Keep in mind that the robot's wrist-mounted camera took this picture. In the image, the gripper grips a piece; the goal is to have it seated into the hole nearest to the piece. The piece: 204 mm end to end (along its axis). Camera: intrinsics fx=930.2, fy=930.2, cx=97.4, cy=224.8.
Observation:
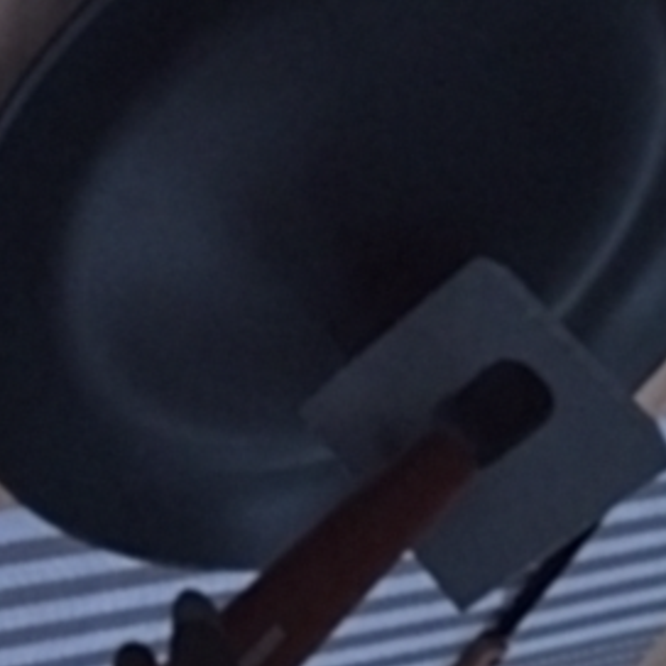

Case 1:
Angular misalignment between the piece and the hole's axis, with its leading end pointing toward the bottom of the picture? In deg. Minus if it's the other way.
-16

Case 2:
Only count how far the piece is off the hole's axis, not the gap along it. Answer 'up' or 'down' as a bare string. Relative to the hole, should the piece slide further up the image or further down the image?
up

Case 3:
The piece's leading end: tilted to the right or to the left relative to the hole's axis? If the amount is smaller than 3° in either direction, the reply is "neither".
right

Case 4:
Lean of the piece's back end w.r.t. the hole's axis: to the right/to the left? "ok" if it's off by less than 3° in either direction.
left

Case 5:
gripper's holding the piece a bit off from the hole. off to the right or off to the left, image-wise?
to the left

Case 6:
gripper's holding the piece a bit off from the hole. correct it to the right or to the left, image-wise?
to the right

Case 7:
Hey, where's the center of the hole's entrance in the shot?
(492, 410)

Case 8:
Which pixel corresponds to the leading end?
(433, 466)

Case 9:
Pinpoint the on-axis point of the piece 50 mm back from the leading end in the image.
(284, 613)

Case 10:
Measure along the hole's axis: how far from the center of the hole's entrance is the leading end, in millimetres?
Hard to tell from nearly end-on: about 0 to 13 mm. A look from the side would help.

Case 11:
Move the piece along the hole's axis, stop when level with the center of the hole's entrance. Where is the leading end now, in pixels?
(436, 463)

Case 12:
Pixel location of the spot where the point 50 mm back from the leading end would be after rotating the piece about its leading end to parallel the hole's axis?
(371, 524)
